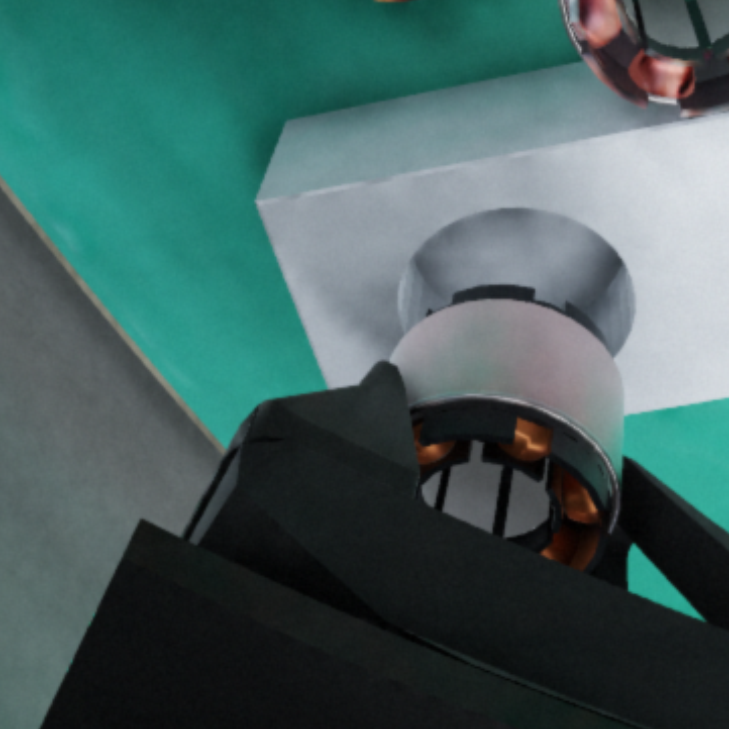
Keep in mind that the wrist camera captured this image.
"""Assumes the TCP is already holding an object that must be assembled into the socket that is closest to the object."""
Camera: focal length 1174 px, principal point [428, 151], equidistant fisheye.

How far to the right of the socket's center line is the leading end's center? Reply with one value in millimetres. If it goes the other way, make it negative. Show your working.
Leading end at [507, 373], socket at [516, 308]
Gap along the axis ≈ 12.4 mm
Pushed straight in, it lands at [509, 333]
Its miss has a component of 6.6 px left
Scale that way ≈ 5.09 px/mm
Offset = 6.6 / 5.09 = 1.3 mm
Answer: -1.3

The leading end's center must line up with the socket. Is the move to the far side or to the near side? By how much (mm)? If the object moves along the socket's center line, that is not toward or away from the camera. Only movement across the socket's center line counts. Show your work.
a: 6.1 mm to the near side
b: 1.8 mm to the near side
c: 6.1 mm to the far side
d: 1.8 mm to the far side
Leading end at [507, 373], socket at [516, 308]
Gap along the axis ≈ 12.4 mm
Pushed straight in, it lands at [509, 333]
Its miss has a component of 24.6 px to the far side
Scale that way ≈ 4.04 px/mm
Offset = 24.6 / 4.04 = 6.1 mm
Answer: a

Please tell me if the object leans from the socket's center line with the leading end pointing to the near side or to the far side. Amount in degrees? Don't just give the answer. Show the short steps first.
Leading end at [507, 373]
30 mm back along its center line: [490, 481]
If it were straight, that would be at [503, 485]
The difference has a component of 3.6 px to the near side
At about 4.1 px/mm, that's 3.6 / 4.1 = 0.9 mm
Its tail end leans asin(0.9 / 30) = 2° that way, so its leading end points to the far side
Answer: 2° to the far side

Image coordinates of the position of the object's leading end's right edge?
[615, 380]

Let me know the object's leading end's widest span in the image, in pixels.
214

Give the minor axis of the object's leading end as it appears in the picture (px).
167

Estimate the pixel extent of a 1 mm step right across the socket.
5.1

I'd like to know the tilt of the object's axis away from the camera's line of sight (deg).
38

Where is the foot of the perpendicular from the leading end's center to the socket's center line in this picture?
[515, 348]
